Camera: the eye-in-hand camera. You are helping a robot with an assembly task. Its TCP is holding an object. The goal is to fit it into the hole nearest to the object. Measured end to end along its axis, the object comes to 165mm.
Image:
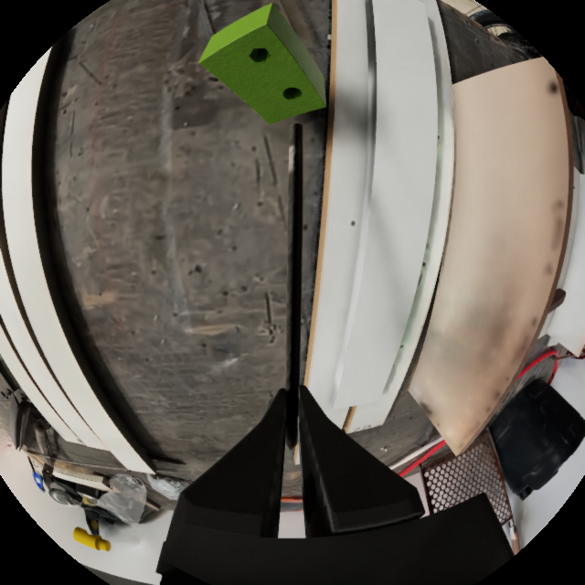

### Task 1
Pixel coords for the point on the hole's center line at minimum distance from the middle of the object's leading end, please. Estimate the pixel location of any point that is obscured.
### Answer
(291, 119)
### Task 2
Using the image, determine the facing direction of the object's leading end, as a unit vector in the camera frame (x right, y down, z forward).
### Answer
[0.01, -1.00, -0.01]
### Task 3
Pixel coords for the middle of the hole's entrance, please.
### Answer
(292, 94)
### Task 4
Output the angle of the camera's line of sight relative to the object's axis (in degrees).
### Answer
51°
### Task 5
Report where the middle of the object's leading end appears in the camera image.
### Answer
(296, 127)
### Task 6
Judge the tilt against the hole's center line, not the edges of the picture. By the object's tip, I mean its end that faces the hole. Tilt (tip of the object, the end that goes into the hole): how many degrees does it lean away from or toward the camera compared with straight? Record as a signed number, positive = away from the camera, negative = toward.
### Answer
-2°
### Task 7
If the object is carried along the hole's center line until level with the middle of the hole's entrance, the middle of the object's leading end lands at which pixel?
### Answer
(296, 101)
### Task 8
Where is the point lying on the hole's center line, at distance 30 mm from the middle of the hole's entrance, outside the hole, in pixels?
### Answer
(291, 132)
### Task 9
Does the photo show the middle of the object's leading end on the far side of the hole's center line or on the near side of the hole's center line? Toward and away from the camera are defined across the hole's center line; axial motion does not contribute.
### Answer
Far side
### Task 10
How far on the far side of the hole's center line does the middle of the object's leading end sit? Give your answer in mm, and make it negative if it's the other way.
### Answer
6.2
